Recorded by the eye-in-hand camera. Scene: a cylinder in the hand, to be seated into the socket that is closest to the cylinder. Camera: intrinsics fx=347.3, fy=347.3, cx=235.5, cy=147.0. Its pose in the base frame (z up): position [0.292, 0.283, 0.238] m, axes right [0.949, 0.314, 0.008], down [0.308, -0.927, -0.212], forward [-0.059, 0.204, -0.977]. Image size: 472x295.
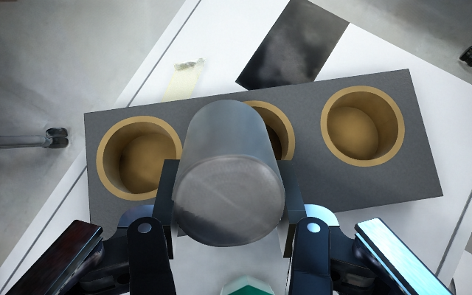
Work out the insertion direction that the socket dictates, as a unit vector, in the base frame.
[0.00, 0.00, -1.00]
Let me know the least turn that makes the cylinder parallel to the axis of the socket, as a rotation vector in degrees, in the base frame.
[-36, -14, 0]
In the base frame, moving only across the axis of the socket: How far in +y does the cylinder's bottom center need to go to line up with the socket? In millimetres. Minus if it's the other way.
7.8
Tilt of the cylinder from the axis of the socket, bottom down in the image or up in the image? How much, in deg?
up, 39°
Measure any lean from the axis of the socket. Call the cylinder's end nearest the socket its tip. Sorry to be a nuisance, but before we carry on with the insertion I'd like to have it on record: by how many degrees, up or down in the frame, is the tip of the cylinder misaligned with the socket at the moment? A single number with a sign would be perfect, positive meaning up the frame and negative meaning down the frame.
+39°
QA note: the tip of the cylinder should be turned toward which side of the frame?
Right
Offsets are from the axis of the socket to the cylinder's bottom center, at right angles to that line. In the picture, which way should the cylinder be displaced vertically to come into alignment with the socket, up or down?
Up
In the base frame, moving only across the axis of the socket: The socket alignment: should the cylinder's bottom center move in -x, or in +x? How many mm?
+x, 13.1 mm
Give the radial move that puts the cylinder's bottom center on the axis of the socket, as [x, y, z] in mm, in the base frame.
[13.1, 7.8, 0.0]
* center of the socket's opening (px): (252, 140)
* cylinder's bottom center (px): (227, 136)
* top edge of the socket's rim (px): (252, 105)
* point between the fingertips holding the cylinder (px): (227, 175)
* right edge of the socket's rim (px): (289, 140)
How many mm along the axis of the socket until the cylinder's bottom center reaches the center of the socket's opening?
Can't tell exactly from nearly end-on: roughly 8 to 30 mm. A side view would settle it.
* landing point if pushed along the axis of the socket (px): (227, 146)
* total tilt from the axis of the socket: 39°
